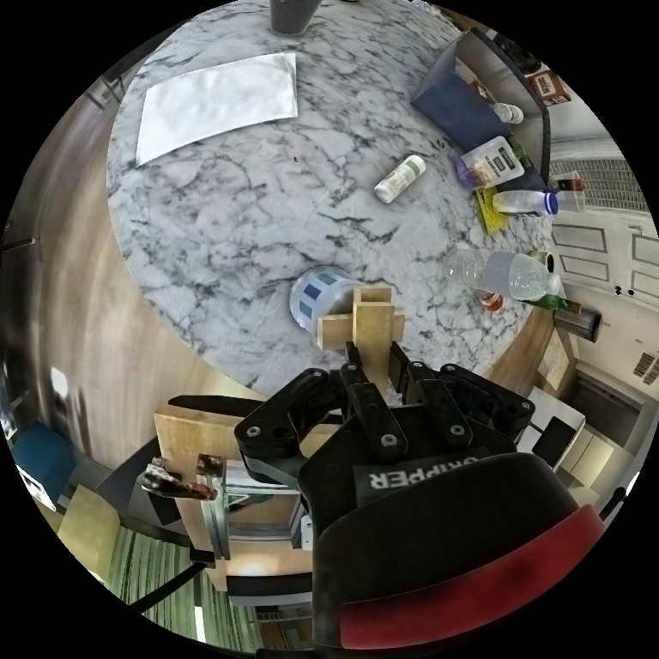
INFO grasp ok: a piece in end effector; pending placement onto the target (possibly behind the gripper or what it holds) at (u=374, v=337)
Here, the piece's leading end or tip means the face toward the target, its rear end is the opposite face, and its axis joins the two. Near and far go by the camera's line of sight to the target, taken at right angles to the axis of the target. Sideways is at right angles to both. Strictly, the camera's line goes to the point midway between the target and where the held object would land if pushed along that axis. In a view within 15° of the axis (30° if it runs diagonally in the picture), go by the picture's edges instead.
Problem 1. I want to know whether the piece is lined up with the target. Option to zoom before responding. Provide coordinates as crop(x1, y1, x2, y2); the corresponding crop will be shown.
crop(280, 250, 470, 440)
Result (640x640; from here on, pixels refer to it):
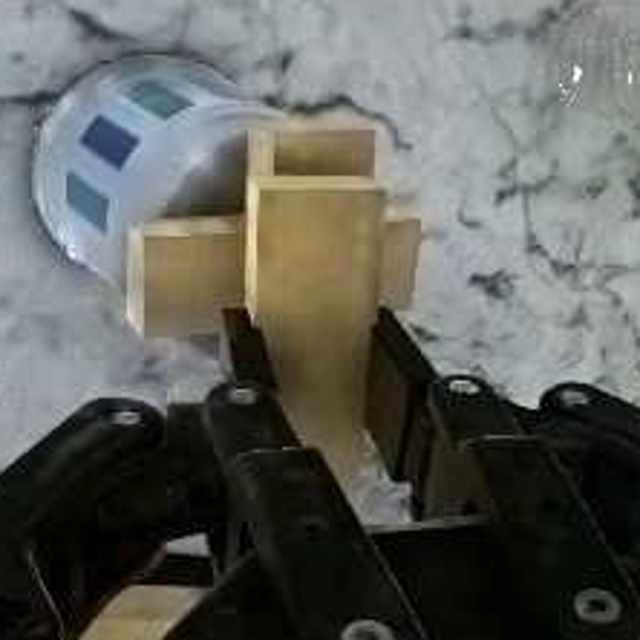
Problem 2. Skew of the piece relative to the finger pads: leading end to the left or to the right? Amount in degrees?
0 degrees
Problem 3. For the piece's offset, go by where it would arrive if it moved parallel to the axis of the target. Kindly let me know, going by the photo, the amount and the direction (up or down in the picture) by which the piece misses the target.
Down, 10.8 mm
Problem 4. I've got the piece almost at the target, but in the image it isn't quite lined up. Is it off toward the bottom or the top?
bottom
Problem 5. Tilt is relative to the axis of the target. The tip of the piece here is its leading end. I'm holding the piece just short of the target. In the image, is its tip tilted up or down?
Up
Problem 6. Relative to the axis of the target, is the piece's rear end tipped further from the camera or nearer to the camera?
Nearer
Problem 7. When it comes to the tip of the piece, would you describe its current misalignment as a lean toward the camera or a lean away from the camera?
Away
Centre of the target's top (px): (317, 295)
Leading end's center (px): (300, 343)
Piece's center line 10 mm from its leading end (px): (309, 362)
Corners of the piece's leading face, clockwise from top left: (248, 174), (367, 175), (340, 485), (236, 490)
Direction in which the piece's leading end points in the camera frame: [-0.03, -0.29, 0.96]
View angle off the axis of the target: 34 degrees
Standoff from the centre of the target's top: 6.9 mm
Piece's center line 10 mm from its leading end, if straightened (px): (320, 362)
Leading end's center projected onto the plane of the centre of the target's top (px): (287, 332)
